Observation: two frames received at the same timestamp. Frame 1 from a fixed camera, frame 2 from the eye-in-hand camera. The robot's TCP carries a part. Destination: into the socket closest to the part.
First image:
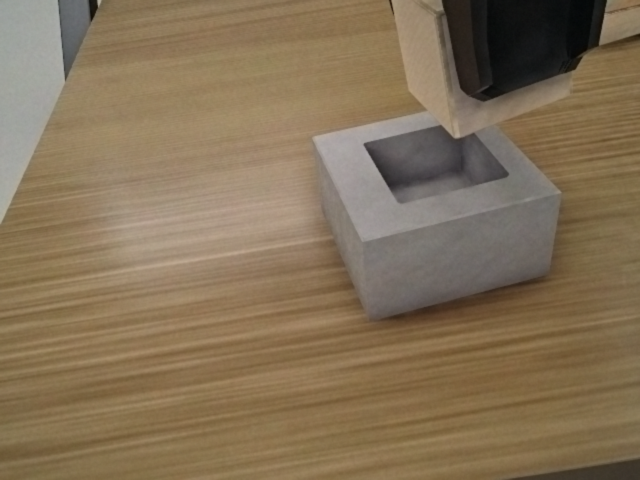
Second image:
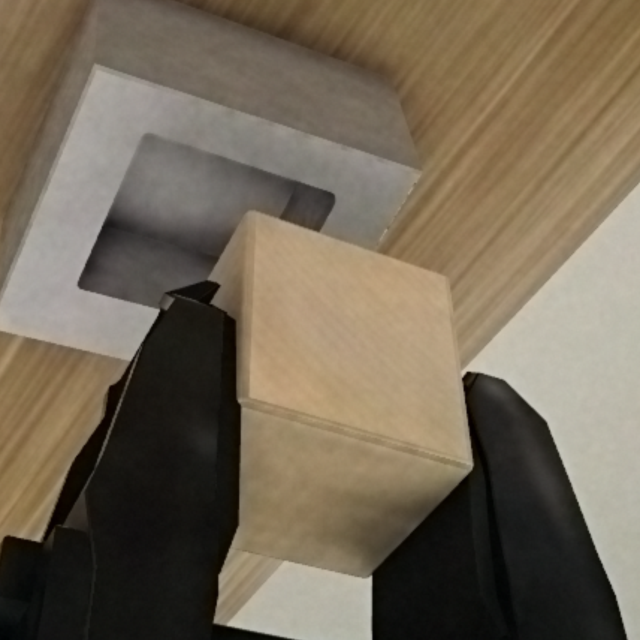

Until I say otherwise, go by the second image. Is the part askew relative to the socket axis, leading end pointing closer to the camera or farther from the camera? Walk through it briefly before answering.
If it were straight, the part would be seen about 43° from end-on
It's seen about 49° from end-on
Its tail end leans 49 - 43 = 6° farther from the camera, so its leading end points closer to the camera
=> Closer

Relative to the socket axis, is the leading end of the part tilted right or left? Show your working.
Leading end at (308, 310)
20 mm back along its center line: (309, 430)
If it were straight, that would be at (326, 418)
The difference has a component of 18.2 px left
At about 7.89 px/mm, that's 18.2 / 7.89 = 2.3 mm
Its tail end leans asin(2.3 / 20) = 7° that way, so its leading end points right
=> Right

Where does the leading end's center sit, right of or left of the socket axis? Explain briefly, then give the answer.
Leading end at (308, 310), socket at (207, 240)
Gap along the axis ≈ 22.6 mm
Pushed straight in, it lands at (291, 212)
Its miss has a component of 86.9 px right
Scale that way ≈ 6.4 px/mm
Offset = 86.9 / 6.4 = 13.6 mm
=> Right

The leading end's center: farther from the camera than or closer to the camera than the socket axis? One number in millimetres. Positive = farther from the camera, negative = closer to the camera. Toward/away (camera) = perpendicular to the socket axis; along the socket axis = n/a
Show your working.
The second image: leading end at (308, 310), socket at (207, 240)
The first image: leading end at (486, 92), socket at (433, 158)
Let g be the gap along the axis, d the offset away from the second image's camera, and s the offset to the right in the second image
s ≈ 13.6 mm
In the second image it looks 10.8 mm out along the axis: 0.63 g + 0.77 d - 0.05 s = 10.8
In the first image it looks 15.8 mm out along the axis: 0.84 g - 0.42 d - 0.34 s = 15.8
Solving: g = 22.5 mm, d = -3.5 mm
=> -3.5
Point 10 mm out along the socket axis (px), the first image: (433, 127)
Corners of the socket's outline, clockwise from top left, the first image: (361, 142), (462, 119), (513, 176), (398, 204)
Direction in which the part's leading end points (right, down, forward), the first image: [0.26, 0.75, 0.60]
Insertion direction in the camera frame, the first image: [0.11, 0.77, 0.63]
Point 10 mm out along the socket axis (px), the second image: (210, 283)
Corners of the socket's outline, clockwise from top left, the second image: (144, 131), (343, 193), (261, 335), (73, 287)
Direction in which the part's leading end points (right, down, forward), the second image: [-0.03, -0.67, 0.75]
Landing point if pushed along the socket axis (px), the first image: (481, 169)

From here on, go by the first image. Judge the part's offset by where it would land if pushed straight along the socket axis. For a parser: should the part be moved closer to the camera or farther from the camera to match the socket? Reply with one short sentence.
It should be moved farther from the camera.

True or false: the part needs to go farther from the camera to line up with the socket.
True
